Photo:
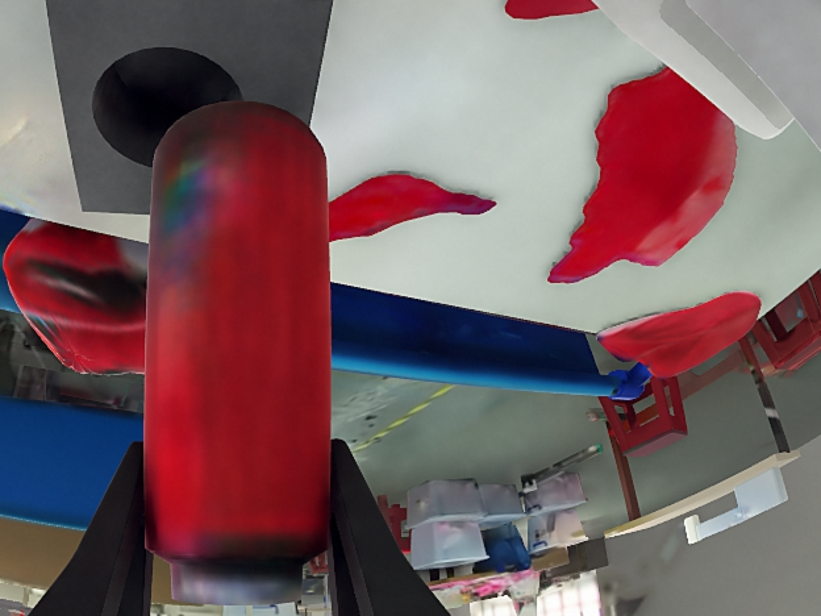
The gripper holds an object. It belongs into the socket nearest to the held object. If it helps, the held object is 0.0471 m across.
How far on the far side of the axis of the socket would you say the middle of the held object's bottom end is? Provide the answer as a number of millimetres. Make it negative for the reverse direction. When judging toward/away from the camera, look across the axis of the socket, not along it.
-5.5
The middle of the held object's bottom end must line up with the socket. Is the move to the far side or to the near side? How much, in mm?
5.5 mm to the far side
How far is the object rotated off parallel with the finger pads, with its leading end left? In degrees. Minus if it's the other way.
-1
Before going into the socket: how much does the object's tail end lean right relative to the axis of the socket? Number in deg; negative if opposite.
1
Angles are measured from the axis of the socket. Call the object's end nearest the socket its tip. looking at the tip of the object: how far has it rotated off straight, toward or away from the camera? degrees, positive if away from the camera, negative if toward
-7°
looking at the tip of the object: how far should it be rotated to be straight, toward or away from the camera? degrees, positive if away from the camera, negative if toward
+7°
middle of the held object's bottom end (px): (240, 158)
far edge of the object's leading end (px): (231, 206)
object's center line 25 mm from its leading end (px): (239, 234)
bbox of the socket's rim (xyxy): [92, 46, 245, 170]
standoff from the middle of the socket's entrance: 24.2 mm
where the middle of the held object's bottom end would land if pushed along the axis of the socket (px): (241, 106)
